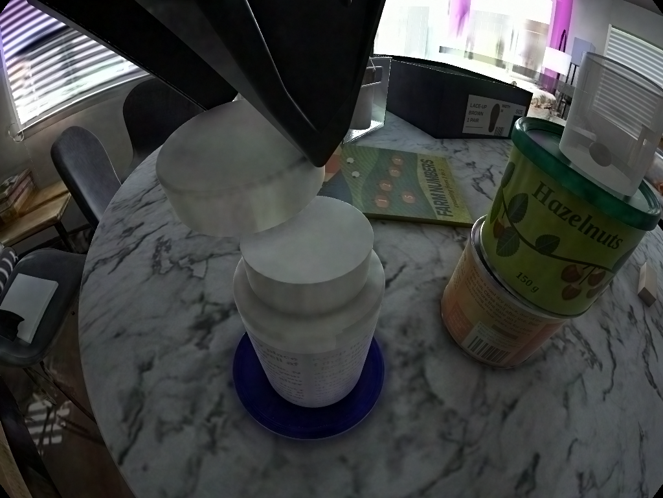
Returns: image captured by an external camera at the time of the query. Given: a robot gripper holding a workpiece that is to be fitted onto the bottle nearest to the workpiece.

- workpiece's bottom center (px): [246, 175]
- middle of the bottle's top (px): [306, 231]
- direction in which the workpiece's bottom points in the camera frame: [-0.01, 0.57, 0.82]
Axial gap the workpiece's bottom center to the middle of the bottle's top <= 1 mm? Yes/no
no
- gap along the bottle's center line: 14.6 mm
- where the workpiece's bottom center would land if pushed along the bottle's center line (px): [253, 215]
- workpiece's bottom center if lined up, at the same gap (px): [304, 189]
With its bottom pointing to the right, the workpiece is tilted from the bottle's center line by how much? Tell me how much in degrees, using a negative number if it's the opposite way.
+3.6
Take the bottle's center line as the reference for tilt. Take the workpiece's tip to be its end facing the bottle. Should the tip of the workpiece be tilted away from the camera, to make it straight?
No
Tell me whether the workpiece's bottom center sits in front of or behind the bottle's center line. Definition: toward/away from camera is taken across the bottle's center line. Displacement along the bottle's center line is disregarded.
behind
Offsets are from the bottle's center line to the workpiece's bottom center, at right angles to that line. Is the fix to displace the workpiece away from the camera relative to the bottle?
No
